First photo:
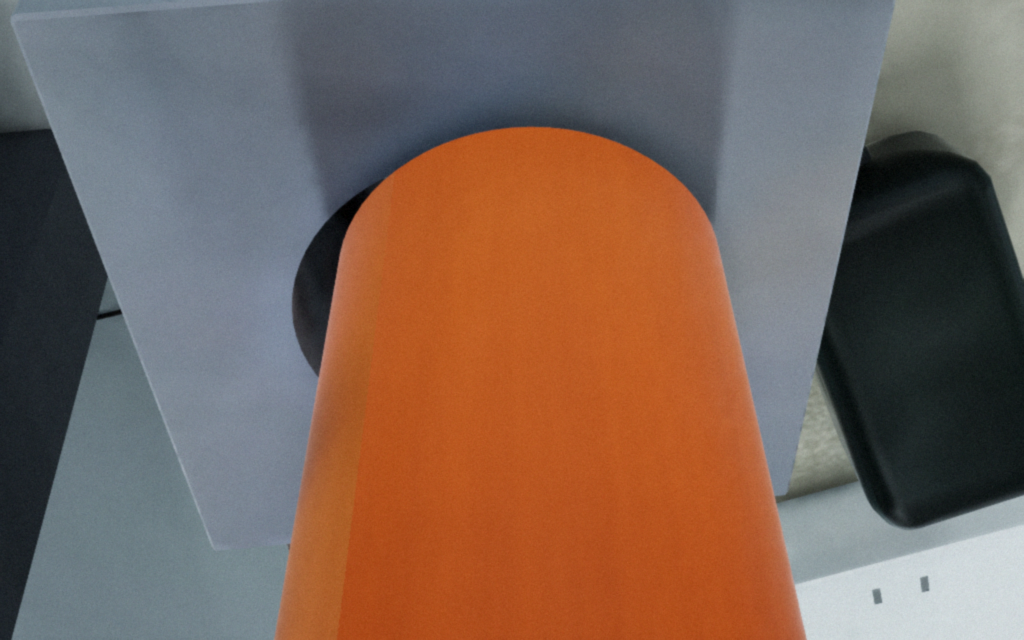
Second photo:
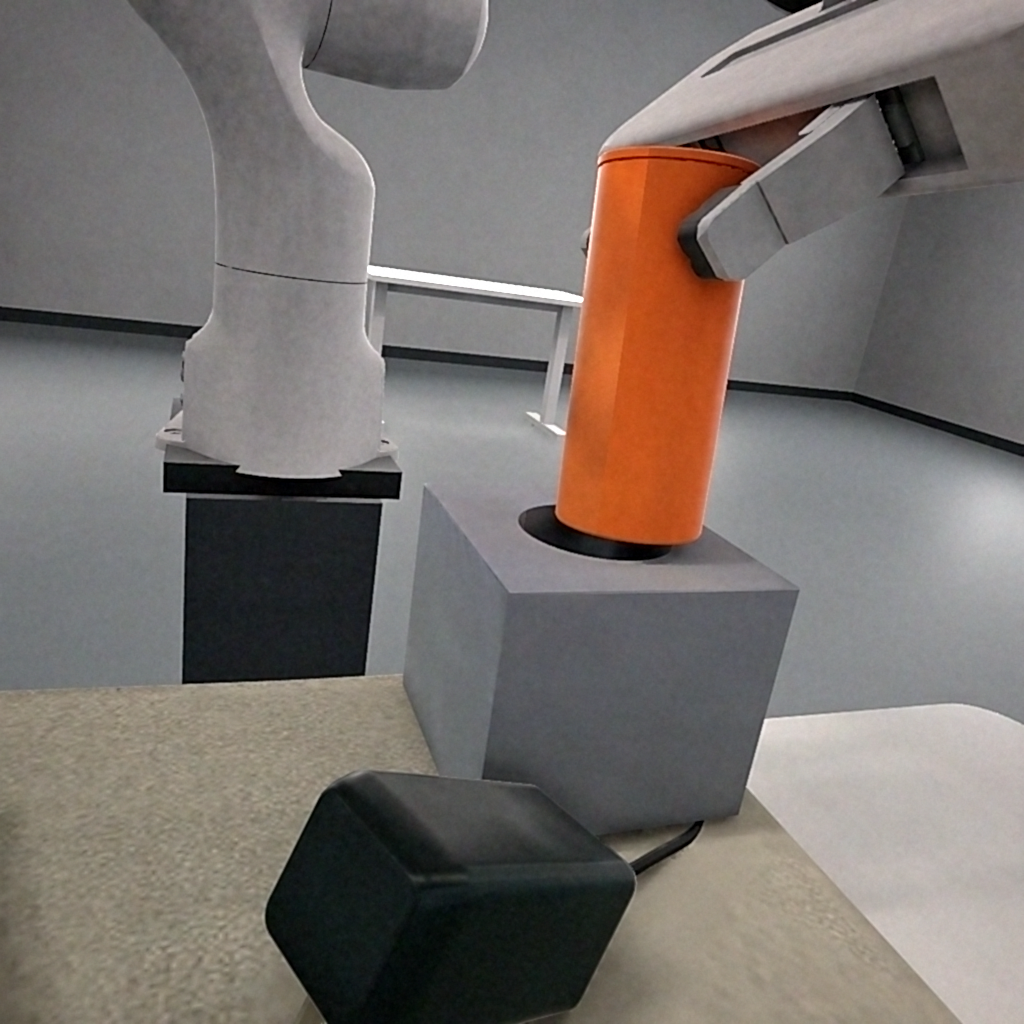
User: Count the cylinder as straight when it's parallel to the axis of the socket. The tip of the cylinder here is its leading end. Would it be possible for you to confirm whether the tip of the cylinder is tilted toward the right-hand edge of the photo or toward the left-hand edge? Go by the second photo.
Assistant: It is tilted toward the right-hand edge.
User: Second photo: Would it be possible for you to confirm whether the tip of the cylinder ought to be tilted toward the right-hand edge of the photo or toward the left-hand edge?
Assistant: It ought to be tilted toward the left-hand edge.
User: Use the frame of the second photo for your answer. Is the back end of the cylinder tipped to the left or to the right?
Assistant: left
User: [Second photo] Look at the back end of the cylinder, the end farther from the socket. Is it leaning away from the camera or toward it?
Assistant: Away
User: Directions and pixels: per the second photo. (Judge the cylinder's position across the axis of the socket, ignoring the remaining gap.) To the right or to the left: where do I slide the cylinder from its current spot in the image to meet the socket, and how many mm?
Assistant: To the left, 9.3 mm
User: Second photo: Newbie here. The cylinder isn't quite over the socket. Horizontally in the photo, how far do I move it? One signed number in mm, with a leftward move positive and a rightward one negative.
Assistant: +9.3 mm
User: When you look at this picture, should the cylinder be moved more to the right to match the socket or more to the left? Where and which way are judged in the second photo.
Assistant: left
